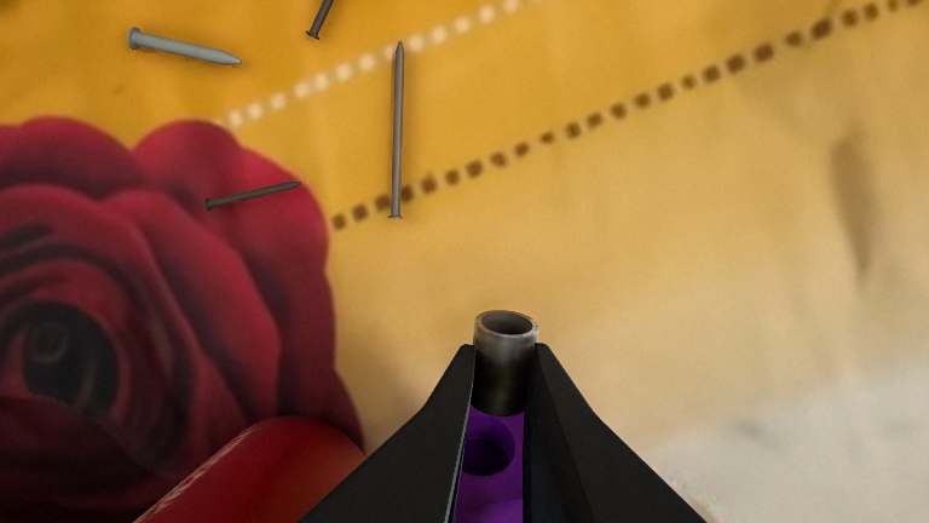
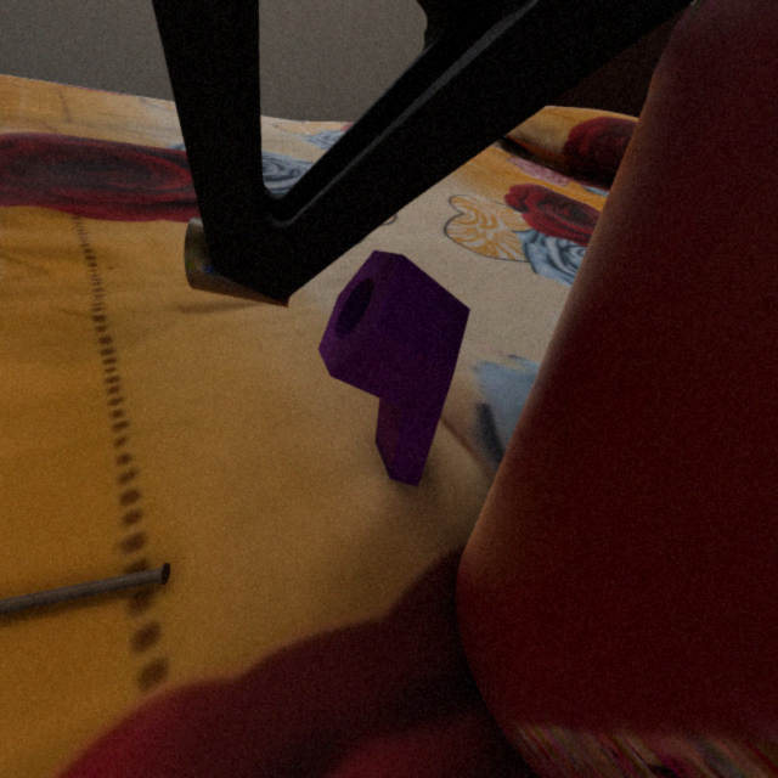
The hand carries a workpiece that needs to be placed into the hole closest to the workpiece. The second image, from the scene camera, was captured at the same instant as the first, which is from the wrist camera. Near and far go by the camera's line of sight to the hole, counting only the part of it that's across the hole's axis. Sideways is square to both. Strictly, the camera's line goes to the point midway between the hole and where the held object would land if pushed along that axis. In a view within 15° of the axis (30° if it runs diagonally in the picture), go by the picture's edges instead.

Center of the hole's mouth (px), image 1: (480, 444)
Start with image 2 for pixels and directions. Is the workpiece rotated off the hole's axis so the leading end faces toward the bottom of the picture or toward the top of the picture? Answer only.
Up
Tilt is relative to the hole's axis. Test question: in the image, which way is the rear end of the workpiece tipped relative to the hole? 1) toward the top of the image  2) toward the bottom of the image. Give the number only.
2
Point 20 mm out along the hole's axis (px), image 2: (278, 263)
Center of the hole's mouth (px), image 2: (353, 308)
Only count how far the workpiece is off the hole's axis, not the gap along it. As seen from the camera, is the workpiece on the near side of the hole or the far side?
far
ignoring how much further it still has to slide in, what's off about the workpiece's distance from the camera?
it's too far
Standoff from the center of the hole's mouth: 16.0 mm
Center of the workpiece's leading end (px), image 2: (291, 276)
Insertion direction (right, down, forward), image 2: [0.77, 0.36, 0.52]
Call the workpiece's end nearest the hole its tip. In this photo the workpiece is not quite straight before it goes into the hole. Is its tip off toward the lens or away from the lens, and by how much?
Toward the lens, 7°
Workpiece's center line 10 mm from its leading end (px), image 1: (502, 361)
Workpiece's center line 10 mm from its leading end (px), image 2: (245, 266)
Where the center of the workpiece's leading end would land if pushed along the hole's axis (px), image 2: (347, 310)
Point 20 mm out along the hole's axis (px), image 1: (487, 394)
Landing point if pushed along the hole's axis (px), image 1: (492, 437)
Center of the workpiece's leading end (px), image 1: (498, 398)
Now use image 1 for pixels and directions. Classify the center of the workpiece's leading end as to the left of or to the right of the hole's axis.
Right
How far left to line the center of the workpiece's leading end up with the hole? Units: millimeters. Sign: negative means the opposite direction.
+2.7
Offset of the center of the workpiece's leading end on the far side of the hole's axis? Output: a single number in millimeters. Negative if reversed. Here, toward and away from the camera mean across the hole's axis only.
+2.4
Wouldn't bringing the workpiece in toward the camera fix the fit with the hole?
Yes
